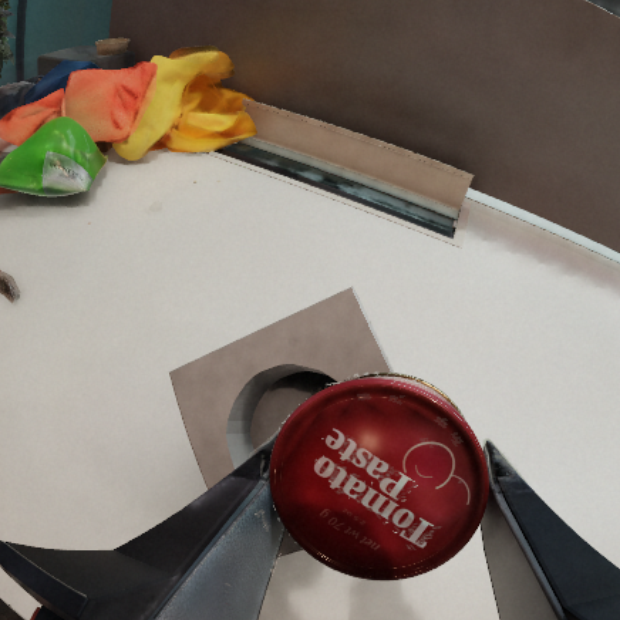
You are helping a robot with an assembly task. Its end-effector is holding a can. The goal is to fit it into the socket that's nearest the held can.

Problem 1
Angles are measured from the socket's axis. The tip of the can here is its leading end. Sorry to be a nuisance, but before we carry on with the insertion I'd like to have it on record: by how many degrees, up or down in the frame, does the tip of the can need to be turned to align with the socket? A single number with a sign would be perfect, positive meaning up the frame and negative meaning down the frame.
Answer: -6°

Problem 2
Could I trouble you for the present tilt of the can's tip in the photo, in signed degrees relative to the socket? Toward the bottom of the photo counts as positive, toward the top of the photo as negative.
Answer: -6°

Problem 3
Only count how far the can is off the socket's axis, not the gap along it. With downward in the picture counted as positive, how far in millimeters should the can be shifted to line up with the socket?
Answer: -2.3 mm

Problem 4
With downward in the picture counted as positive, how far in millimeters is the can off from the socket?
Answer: +2.3 mm

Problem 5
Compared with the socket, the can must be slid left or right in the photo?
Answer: Left

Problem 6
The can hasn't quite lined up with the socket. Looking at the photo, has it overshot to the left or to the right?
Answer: It has overshot to the right.
